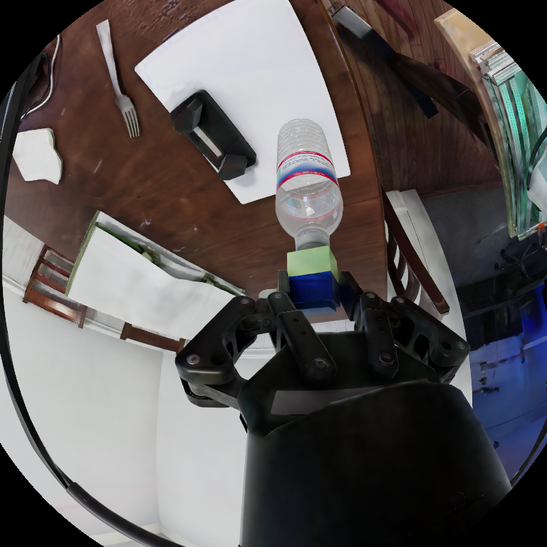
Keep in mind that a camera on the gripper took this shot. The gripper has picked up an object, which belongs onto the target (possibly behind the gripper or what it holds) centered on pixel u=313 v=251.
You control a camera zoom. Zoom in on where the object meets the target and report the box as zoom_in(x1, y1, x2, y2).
zoom_in(260, 190, 380, 310)
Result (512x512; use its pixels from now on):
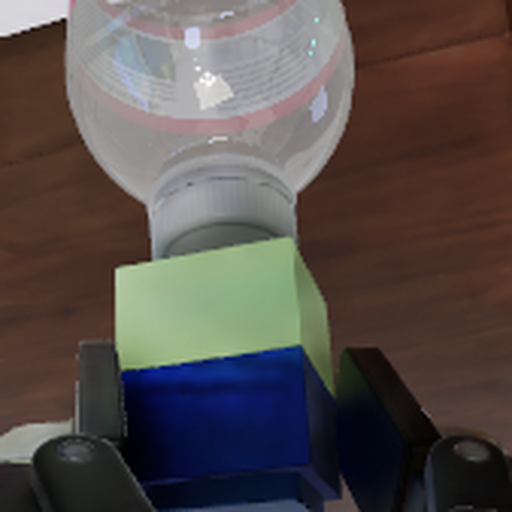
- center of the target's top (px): (225, 260)
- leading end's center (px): (226, 286)
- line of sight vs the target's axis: 56°
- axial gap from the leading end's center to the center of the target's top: 0.56 cm
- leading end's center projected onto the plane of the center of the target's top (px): (225, 261)
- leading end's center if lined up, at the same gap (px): (227, 285)

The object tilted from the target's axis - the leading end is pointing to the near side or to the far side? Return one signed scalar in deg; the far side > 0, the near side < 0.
-8

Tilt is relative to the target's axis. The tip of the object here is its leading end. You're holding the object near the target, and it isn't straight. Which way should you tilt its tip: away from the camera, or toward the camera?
away

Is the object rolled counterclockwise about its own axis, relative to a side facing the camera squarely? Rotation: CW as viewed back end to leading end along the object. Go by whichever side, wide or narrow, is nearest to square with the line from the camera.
yes

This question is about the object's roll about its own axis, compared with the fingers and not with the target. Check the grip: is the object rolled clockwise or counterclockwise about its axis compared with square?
counterclockwise
